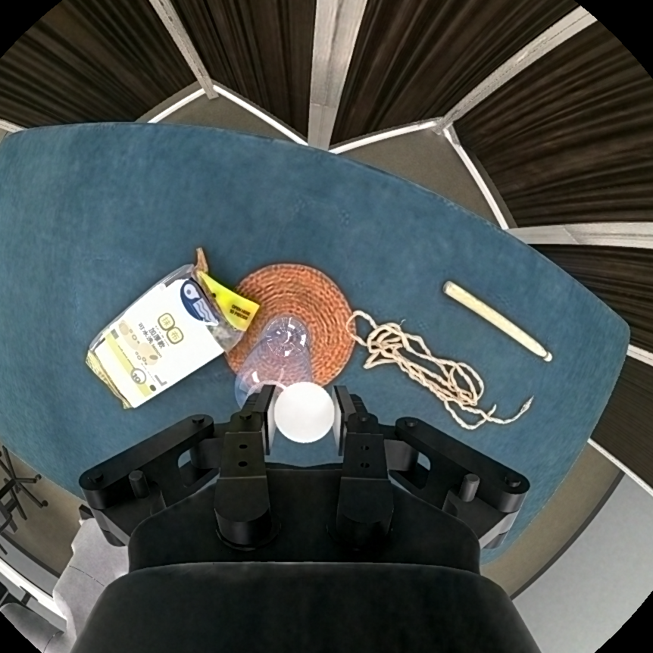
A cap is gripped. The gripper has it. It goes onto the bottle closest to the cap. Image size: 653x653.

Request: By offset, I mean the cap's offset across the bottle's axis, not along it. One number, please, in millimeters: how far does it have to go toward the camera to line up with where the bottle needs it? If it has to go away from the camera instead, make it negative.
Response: -10 mm
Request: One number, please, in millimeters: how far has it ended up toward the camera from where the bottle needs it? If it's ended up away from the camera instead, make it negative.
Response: +10 mm
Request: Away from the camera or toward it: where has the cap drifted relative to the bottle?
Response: Toward it
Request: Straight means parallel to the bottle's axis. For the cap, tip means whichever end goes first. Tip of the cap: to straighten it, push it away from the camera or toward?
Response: Toward
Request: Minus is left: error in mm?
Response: 20 mm
